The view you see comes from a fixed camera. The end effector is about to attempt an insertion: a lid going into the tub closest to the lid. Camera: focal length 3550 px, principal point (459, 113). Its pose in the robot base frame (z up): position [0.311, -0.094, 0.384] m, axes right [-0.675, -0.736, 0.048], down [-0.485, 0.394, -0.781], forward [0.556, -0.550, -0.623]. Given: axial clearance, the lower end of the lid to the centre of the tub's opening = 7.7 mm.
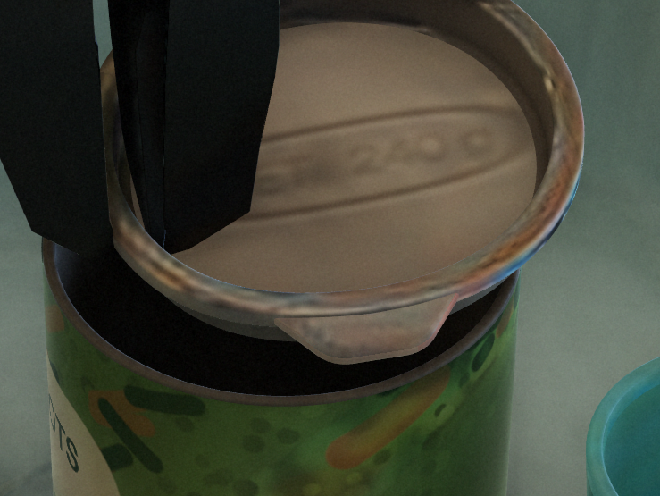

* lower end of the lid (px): (334, 178)
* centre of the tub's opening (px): (283, 239)
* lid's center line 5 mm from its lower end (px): (333, 153)
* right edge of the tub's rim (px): (510, 245)
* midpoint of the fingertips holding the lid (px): (119, 199)
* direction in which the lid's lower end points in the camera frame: [0.00, 0.66, 0.75]
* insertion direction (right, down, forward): [-0.05, 0.78, 0.62]
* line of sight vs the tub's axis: 49 degrees
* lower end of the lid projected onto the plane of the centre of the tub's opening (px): (333, 223)
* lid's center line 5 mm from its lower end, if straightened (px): (335, 148)
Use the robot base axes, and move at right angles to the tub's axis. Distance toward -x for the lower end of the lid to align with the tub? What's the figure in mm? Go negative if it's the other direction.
-1.7
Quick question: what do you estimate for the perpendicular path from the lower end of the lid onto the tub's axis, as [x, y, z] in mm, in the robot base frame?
[1.7, 7.2, 0.0]
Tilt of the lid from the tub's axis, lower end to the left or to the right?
right
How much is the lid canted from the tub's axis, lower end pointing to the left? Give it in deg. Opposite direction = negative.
-3
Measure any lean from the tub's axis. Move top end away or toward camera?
away
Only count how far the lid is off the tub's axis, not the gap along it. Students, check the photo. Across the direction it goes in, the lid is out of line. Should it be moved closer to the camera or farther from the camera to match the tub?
Closer
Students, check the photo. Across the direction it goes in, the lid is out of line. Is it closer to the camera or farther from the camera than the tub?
Farther
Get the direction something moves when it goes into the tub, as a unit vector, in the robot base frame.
[0.00, 0.00, -1.00]
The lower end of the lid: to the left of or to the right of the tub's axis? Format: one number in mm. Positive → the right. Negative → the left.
+6.5
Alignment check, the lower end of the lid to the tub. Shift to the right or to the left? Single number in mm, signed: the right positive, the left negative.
-6.5
